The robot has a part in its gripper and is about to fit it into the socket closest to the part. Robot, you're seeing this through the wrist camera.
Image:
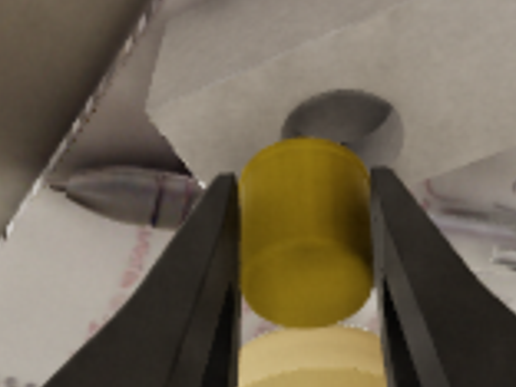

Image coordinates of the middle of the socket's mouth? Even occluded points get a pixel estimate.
[342, 139]
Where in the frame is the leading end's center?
[304, 187]
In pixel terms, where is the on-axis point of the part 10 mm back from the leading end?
[306, 237]
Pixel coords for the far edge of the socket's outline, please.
[345, 184]
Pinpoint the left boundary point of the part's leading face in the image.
[238, 192]
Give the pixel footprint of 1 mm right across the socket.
5.4
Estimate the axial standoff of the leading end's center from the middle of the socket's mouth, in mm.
13
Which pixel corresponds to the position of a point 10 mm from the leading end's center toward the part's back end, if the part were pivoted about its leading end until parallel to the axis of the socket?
[307, 237]
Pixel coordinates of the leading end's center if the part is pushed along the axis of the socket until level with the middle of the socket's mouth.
[301, 131]
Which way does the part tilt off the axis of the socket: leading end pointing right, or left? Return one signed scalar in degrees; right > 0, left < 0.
1
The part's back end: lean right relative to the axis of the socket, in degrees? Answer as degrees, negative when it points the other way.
-1
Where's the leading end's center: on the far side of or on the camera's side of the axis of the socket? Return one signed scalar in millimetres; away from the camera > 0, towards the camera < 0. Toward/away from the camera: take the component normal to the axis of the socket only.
-3
